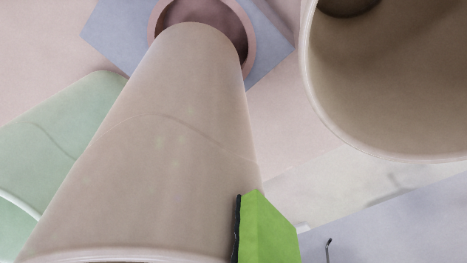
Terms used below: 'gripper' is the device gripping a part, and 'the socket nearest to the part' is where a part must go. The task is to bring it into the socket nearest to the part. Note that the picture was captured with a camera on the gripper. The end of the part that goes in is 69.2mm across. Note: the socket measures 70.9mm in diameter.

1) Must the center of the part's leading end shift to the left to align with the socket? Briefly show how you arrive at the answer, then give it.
Leading end at (195, 65), socket at (200, 46)
Gap along the axis ≈ 7.4 mm
Pushed straight in, it lands at (197, 61)
Its miss has a component of 4.4 px to the left
Scale that way ≈ 1.29 px/mm
Offset = 4.4 / 1.29 = 3.4 mm
Answer: No
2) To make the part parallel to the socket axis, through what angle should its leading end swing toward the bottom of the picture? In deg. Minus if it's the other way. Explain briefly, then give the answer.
Leading end at (195, 65)
50 mm back along its center line: (187, 106)
If it were straight, that would be at (175, 97)
The difference has a component of 9.9 px toward the bottom of the picture
At about 1.44 px/mm, that's 9.9 / 1.44 = 6.9 mm
Its rear end leans asin(6.9 / 50) = 8° that way, so its leading end points toward the top of the picture
Answer: 8
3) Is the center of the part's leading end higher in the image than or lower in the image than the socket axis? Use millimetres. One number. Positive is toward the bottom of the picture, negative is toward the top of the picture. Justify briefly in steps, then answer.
Leading end at (195, 65), socket at (200, 46)
Gap along the axis ≈ 7.4 mm
Pushed straight in, it lands at (197, 61)
Its miss has a component of 15.1 px toward the bottom of the picture
Scale that way ≈ 1.29 px/mm
Offset = 15.1 / 1.29 = 11.7 mm
Answer: 11.7
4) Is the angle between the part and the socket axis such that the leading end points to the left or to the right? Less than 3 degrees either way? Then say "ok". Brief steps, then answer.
Leading end at (195, 65)
50 mm back along its center line: (187, 106)
If it were straight, that would be at (175, 97)
The difference has a component of 10.8 px to the right
At about 1.59 px/mm, that's 10.8 / 1.59 = 6.8 mm
Its rear end leans asin(6.8 / 50) = 8° that way, so its leading end points to the left
Answer: Left
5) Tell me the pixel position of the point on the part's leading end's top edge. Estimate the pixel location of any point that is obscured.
(190, 20)
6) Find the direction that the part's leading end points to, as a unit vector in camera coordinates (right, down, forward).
[-0.01, -0.69, 0.72]
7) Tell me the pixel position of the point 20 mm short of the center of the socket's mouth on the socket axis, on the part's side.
(194, 56)
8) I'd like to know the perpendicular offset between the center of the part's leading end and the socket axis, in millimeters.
12.1
